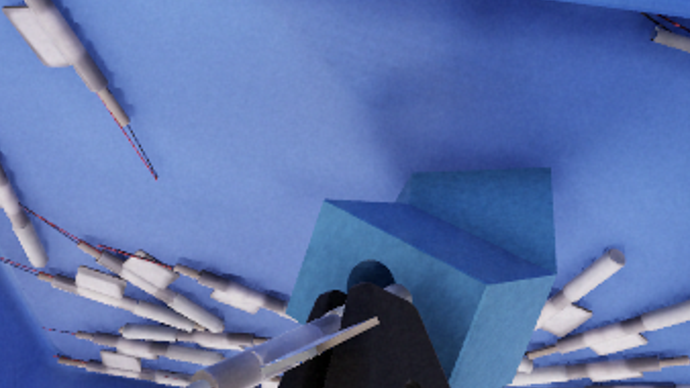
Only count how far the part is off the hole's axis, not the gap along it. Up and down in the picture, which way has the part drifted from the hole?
Down

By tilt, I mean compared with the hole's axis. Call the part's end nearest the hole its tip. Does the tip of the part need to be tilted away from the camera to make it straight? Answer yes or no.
no

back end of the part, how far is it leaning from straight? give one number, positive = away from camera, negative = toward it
-2.5°

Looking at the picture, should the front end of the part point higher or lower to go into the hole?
lower

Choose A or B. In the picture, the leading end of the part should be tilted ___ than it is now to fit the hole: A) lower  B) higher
A

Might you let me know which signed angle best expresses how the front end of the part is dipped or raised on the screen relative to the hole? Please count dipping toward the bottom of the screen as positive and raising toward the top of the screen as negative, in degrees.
-7.9°

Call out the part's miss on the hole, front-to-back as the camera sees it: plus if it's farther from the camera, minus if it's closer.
-7.8 mm
